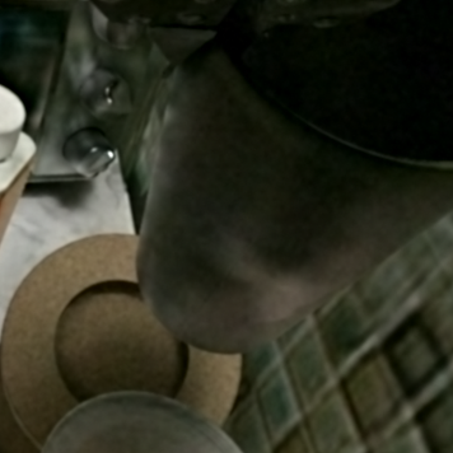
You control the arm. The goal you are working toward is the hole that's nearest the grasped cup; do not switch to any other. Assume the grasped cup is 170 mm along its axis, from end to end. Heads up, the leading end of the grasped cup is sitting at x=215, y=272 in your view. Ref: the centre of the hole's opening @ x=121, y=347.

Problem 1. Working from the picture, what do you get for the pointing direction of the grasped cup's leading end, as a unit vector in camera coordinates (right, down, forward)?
[-0.07, 0.46, 0.88]

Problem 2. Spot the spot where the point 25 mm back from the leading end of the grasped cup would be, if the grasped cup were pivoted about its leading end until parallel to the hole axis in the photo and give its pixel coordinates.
x=231, y=255

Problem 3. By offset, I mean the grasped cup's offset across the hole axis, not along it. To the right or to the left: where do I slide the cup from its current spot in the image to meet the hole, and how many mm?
To the left, 27 mm

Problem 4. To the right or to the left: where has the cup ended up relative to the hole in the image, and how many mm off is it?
To the right, 27 mm

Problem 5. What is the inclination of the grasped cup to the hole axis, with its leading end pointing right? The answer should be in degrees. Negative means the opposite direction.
0

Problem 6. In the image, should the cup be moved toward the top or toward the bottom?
Bottom

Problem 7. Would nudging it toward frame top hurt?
Yes

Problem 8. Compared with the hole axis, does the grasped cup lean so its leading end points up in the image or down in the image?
Down

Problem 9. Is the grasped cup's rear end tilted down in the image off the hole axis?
No
